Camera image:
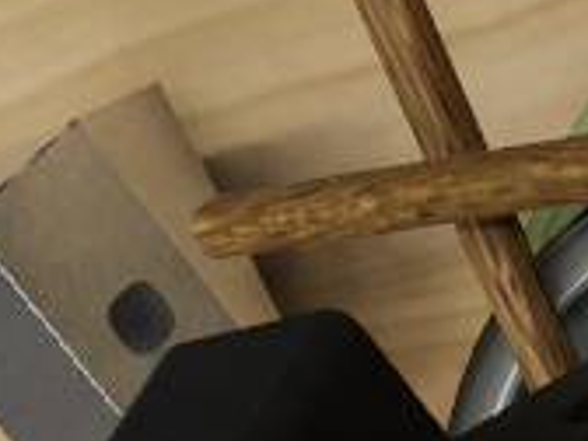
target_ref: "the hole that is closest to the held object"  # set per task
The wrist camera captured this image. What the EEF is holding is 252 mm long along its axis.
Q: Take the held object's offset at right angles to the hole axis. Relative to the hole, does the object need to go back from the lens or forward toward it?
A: Back from the lens, 1.1 mm.
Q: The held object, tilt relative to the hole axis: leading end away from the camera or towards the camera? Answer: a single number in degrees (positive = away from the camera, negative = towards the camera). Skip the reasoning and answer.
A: -3.0
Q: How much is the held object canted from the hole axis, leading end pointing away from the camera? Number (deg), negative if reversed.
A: -3.0
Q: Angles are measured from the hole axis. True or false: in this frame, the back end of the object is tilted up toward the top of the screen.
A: False
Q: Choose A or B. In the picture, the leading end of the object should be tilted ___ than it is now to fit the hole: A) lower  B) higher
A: A
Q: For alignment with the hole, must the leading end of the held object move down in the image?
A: yes
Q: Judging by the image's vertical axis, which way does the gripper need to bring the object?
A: Down
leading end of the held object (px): (213, 227)
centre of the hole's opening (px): (141, 318)
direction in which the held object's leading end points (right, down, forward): [-0.66, 0.13, 0.74]
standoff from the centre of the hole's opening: 25.9 mm
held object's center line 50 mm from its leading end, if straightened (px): (445, 149)
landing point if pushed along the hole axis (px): (117, 260)
